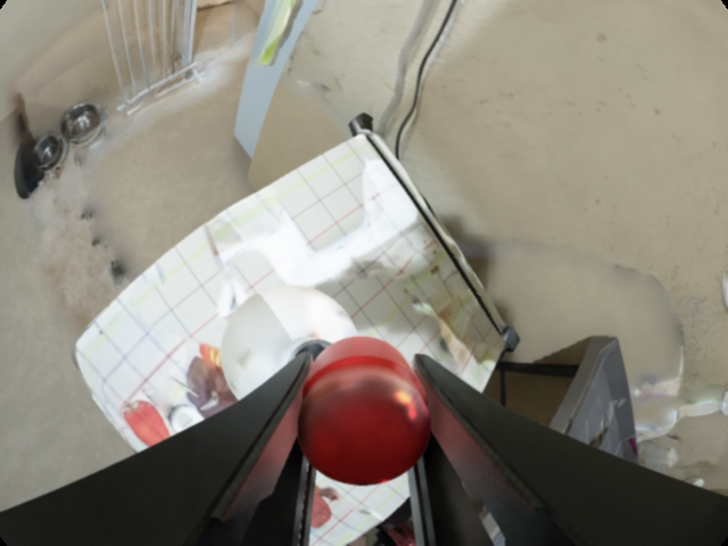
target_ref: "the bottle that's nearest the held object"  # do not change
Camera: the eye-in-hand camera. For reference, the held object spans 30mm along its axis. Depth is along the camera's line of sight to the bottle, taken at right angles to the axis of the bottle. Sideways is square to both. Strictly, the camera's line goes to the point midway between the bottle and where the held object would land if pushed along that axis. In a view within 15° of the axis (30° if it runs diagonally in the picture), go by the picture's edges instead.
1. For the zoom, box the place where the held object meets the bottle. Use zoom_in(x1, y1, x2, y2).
zoom_in(190, 260, 470, 540)
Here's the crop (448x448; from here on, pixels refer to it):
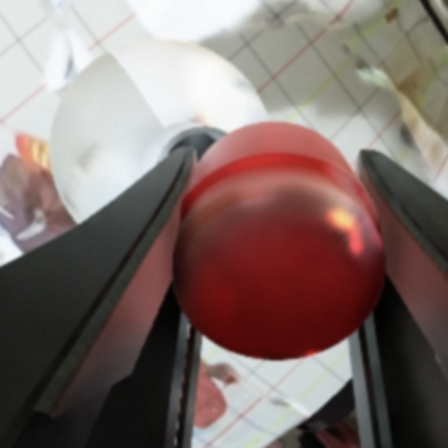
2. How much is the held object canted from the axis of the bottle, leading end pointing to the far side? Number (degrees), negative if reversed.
+16
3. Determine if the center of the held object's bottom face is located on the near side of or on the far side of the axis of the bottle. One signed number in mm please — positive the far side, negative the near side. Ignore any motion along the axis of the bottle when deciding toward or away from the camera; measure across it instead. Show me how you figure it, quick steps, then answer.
Leading end at [273, 198], bottle at [203, 174]
Gap along the axis ≈ 31.2 mm
Pushed straight on, it lands at [216, 172]
Its miss has a component of 10.5 px to the far side
Scale that way ≈ 4.17 px/mm
Offset = 10.5 / 4.17 = 2.5 mm
=> +2.5
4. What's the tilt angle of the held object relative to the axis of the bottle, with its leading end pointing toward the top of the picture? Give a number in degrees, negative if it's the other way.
+18
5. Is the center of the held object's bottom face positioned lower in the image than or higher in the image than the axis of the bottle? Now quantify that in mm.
Higher, 1.8 mm
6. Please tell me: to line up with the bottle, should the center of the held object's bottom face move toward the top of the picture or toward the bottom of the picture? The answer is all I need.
Down
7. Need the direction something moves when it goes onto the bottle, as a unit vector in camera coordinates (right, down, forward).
[-0.42, 0.14, 0.90]
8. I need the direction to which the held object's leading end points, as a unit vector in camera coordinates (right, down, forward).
[-0.04, 0.01, 1.00]
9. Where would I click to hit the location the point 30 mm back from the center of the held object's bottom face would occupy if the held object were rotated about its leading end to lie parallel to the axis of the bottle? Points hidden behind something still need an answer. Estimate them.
[377, 242]
